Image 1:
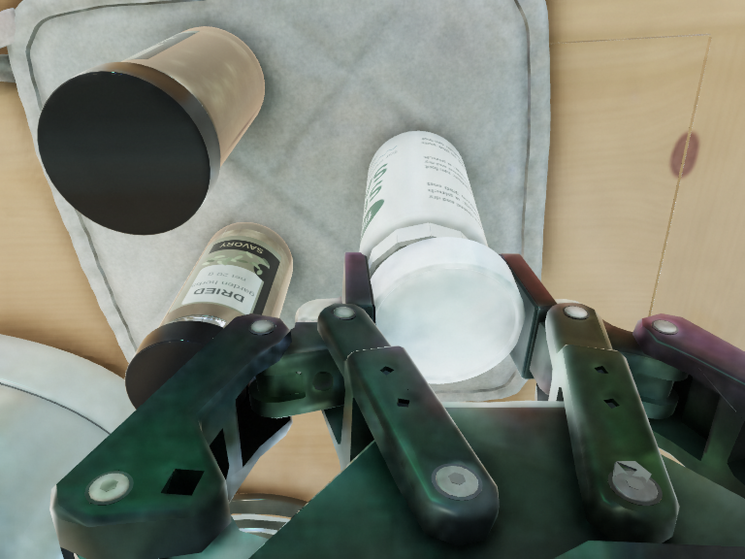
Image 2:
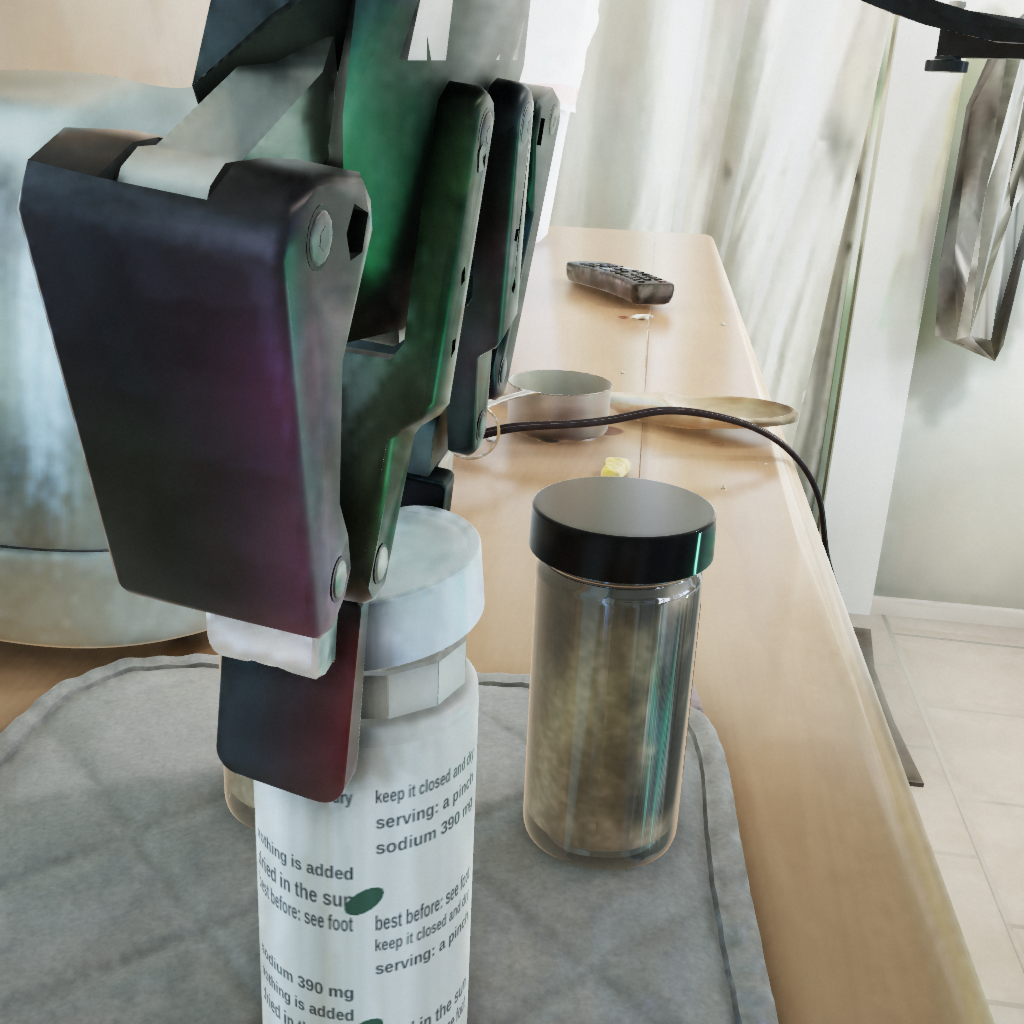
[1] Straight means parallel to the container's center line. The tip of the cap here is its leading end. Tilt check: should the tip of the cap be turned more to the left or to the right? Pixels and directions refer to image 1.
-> right
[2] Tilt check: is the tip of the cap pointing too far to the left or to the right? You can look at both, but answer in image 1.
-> left
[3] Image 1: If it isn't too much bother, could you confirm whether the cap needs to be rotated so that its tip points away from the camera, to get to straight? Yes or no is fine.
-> Yes
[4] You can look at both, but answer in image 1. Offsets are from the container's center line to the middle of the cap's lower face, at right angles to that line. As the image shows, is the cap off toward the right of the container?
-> Yes
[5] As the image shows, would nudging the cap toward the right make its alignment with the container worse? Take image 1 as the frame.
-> Yes
